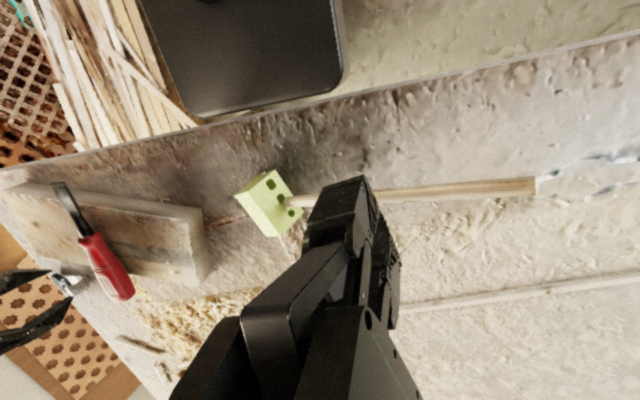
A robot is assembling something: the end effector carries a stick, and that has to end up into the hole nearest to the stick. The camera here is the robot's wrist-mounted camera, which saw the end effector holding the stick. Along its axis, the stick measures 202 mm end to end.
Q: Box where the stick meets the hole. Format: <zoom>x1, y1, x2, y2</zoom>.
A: <zoom>230, 140, 330, 240</zoom>
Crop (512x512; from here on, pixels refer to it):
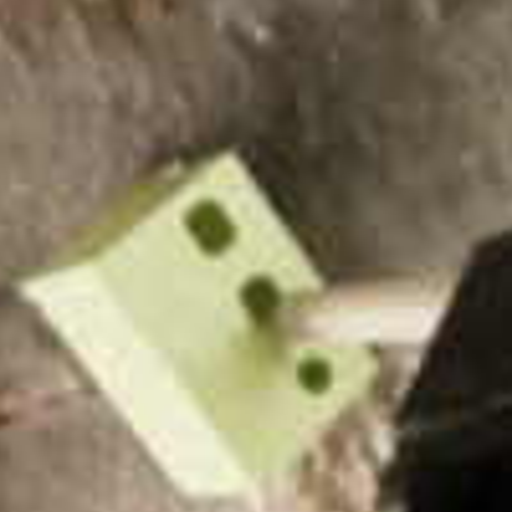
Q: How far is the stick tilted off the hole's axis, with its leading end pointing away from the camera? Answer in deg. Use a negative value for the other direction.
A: -4.0
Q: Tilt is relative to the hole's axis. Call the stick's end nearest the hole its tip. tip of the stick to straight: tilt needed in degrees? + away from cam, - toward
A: +4.0°
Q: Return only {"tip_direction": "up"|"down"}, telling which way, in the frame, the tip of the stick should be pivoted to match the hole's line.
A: {"tip_direction": "down"}
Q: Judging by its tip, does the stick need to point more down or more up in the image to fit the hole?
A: down
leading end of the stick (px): [293, 317]
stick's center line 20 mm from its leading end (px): [358, 313]
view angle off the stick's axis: 38.7°
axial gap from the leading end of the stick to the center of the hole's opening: 6.5 mm
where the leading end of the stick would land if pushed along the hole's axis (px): [276, 321]
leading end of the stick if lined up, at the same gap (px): [280, 298]
